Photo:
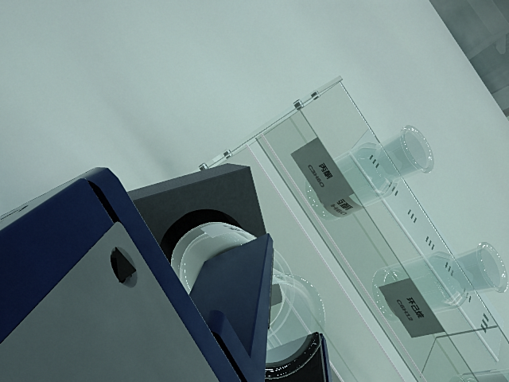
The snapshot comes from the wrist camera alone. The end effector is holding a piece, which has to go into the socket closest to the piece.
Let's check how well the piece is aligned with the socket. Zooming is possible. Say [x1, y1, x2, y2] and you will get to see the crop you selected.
[120, 90, 350, 320]
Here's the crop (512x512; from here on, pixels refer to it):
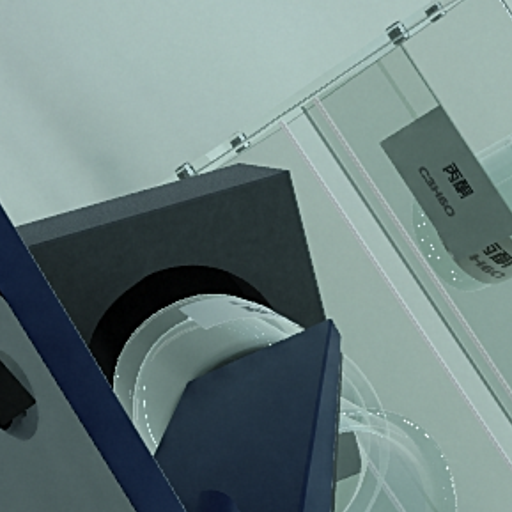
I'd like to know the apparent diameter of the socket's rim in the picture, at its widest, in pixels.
209 px
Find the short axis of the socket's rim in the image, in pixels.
193 px
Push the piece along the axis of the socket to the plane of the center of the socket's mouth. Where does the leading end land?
[203, 382]
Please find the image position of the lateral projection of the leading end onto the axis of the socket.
[192, 371]
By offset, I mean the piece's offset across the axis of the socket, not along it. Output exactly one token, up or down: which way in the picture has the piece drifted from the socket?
down
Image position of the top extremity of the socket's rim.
[188, 265]
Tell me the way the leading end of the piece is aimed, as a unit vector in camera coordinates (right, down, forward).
[-0.32, -0.09, 0.94]
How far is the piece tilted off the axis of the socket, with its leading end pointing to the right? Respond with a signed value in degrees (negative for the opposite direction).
0
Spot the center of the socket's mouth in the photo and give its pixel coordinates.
[189, 367]
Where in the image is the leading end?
[207, 386]
